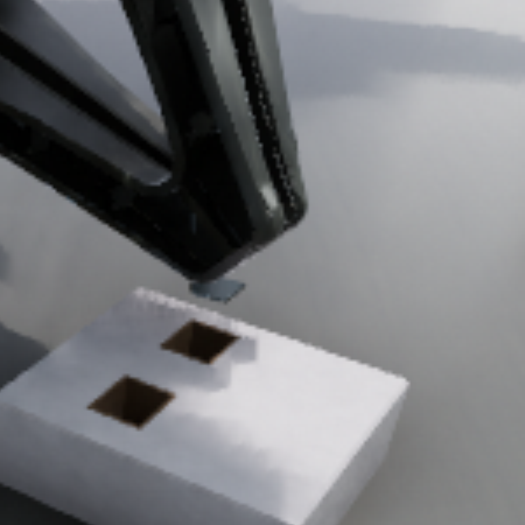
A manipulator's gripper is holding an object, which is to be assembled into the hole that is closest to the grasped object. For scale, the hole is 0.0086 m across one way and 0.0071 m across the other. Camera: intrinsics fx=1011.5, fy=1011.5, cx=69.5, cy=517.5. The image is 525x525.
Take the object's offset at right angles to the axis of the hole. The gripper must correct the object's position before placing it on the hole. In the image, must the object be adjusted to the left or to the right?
To the left
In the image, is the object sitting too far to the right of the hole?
Yes
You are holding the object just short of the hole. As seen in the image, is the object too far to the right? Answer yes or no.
Yes
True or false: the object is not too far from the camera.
False
